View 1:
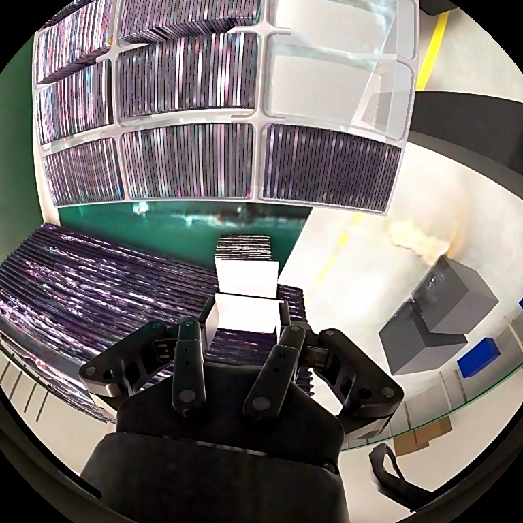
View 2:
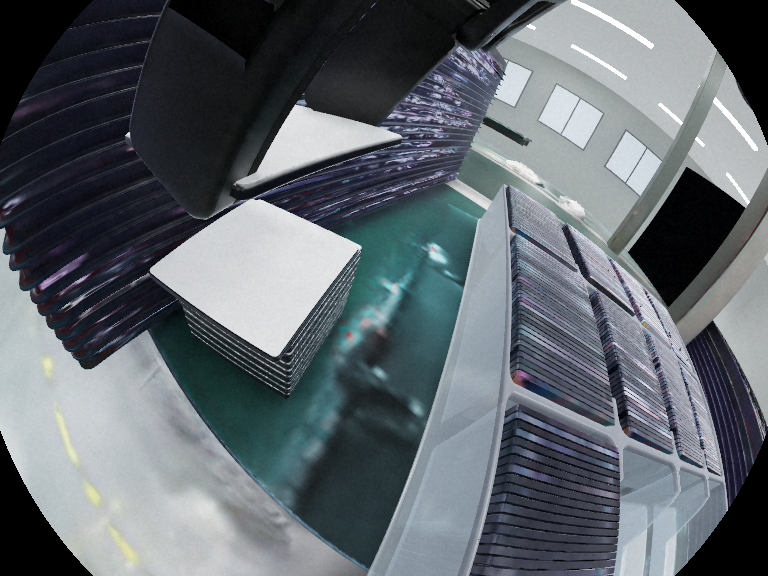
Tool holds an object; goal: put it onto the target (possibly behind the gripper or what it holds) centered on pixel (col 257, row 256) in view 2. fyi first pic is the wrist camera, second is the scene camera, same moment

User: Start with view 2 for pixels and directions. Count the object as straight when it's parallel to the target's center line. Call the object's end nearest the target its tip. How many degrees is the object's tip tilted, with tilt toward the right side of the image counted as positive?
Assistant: 3°
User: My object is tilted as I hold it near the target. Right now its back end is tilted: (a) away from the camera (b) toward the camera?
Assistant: a
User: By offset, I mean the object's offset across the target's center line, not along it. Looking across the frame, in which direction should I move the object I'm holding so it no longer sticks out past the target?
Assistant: To the right.
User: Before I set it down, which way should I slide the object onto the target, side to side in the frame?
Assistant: Right
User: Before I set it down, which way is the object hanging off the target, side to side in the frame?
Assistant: Left
